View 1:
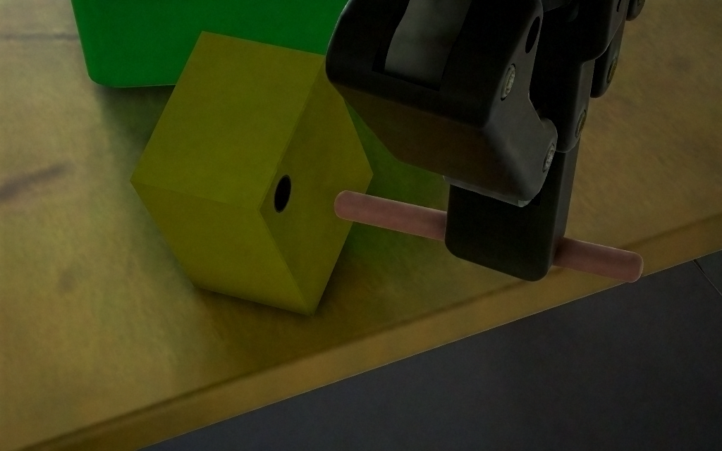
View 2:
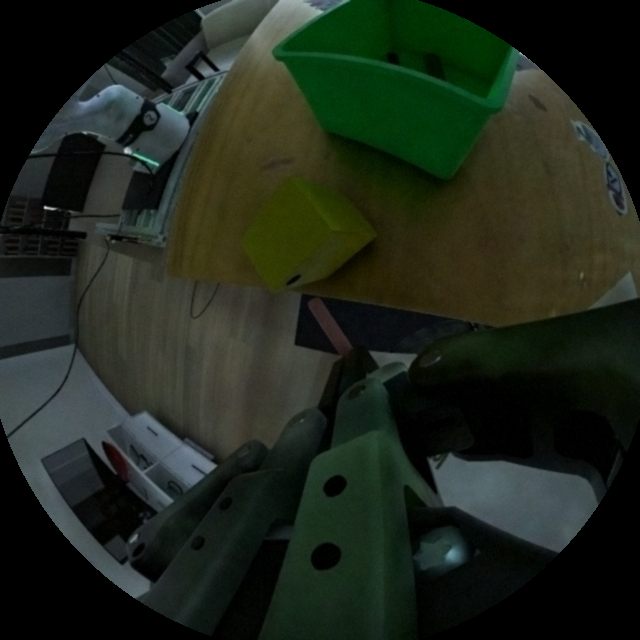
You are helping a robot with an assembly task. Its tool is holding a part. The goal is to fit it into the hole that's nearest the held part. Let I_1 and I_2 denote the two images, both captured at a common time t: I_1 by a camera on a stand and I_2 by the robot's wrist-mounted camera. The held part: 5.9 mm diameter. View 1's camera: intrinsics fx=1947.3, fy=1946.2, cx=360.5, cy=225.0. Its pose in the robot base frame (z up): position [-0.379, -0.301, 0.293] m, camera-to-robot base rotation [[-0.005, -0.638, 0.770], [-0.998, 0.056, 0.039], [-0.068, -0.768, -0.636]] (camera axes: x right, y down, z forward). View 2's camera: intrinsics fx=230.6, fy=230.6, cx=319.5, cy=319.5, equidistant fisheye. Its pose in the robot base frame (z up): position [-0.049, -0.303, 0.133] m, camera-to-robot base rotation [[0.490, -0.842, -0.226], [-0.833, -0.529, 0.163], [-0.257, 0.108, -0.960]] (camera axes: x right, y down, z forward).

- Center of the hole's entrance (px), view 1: (282,193)
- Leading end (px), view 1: (337,202)
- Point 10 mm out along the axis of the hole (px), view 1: (326,203)
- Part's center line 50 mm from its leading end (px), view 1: (565,252)
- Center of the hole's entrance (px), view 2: (293,280)
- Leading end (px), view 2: (312,299)
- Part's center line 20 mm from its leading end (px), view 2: (338,339)
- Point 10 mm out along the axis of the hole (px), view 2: (306,299)
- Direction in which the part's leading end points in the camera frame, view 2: [-0.55, -0.83, 0.07]
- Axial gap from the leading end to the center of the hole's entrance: 11.6 mm
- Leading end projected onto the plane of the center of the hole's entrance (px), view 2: (297,277)
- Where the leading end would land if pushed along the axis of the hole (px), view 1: (286,191)
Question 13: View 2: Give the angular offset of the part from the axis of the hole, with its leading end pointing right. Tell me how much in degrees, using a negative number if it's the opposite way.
0
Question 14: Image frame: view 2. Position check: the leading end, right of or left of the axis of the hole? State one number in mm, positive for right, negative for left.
+2.0
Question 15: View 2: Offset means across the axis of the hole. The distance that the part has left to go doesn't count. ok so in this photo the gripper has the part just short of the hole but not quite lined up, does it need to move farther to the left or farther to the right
farther to the left
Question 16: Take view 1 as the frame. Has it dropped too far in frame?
No
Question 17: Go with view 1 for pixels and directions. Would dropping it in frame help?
Yes
